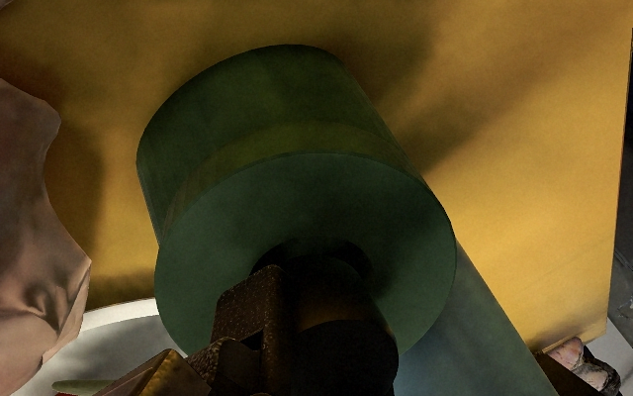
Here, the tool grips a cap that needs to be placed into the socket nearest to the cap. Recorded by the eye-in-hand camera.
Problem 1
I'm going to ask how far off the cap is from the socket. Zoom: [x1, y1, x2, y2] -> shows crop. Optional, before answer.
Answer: [160, 136, 420, 396]
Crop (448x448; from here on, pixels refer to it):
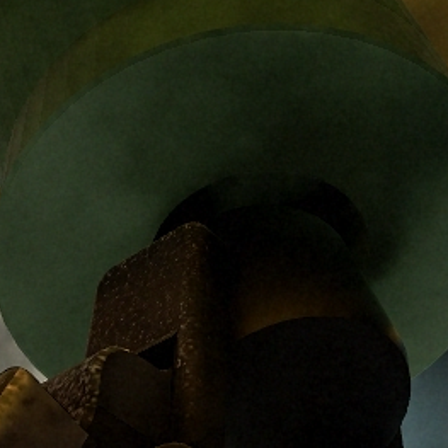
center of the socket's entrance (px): [260, 263]
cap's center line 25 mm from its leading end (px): [292, 403]
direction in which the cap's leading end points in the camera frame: [-0.26, -0.41, 0.87]
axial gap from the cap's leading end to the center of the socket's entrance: 3.8 mm
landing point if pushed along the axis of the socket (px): [247, 283]
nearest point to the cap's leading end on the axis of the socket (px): [264, 278]

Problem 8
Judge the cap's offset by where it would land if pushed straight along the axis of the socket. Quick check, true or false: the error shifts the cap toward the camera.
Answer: False

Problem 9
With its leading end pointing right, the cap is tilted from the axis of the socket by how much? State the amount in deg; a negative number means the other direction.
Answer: -7

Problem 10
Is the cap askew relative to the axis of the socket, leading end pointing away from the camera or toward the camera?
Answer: away

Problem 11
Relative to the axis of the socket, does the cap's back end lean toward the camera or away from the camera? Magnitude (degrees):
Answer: toward, 4 degrees
